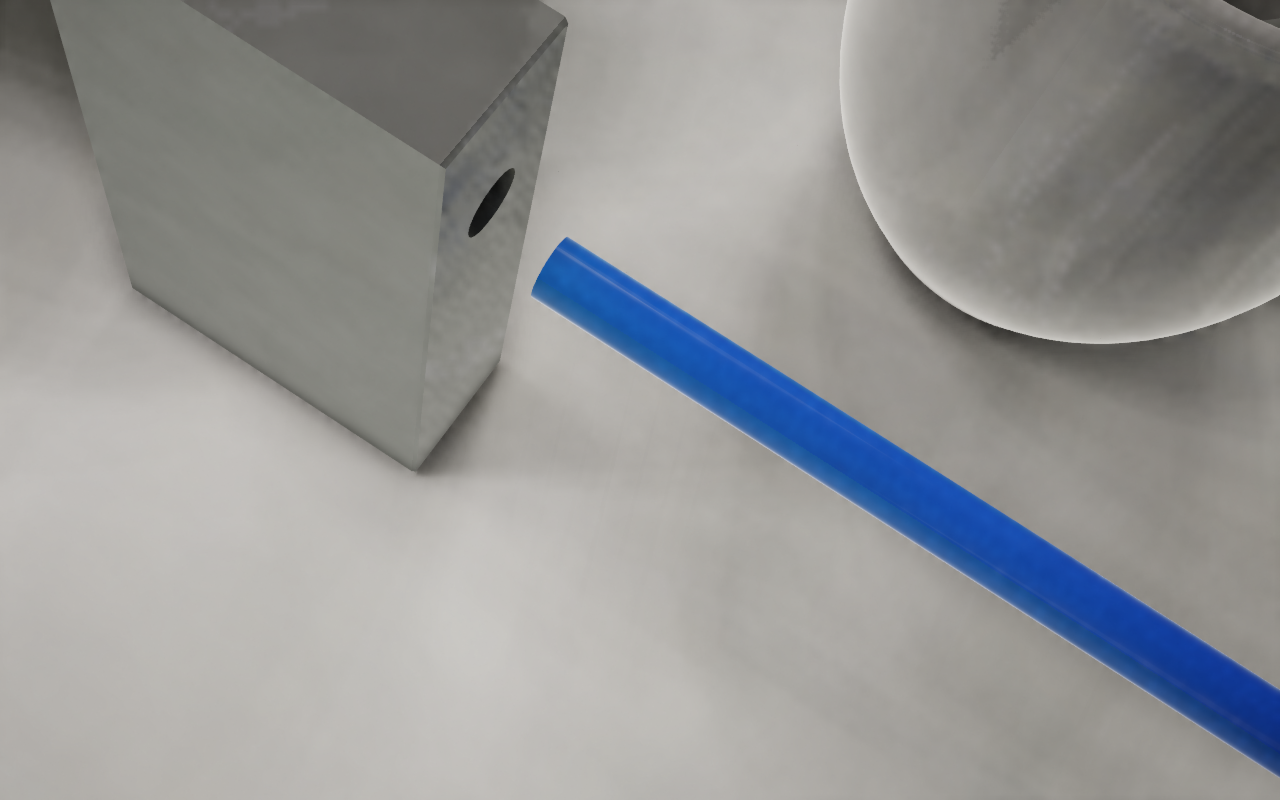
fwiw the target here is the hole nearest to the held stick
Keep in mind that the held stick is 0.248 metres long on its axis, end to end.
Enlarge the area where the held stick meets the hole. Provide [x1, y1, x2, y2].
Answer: [410, 100, 800, 490]
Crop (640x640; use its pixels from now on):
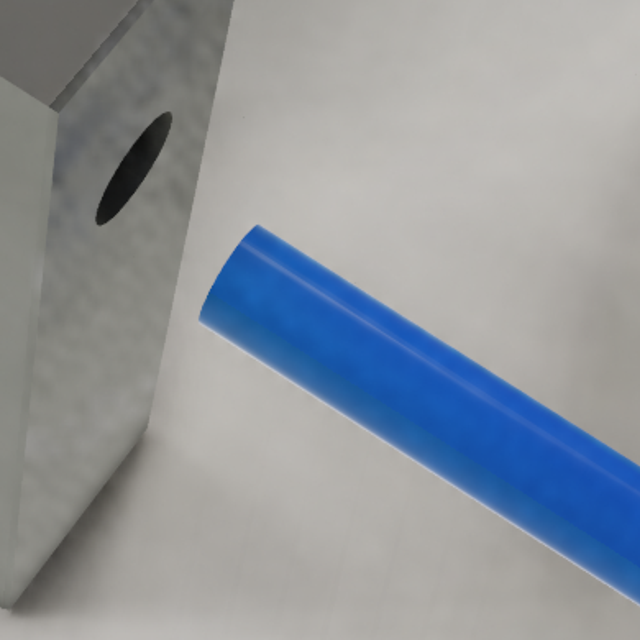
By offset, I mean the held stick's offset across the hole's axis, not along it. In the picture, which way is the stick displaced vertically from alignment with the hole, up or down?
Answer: Down
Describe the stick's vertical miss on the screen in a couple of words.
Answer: Too far down
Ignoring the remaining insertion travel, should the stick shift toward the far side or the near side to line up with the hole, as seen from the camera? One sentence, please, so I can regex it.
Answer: It should shift toward the far side.
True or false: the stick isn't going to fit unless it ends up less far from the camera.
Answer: False
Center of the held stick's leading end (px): [228, 272]
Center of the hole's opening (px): [134, 168]
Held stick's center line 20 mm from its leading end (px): [468, 429]
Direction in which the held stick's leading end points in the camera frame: [-0.83, -0.55, 0.10]
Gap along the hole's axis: 10.2 mm
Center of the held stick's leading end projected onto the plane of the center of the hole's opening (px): [105, 195]
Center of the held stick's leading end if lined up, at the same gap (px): [254, 245]
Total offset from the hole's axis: 4.0 mm
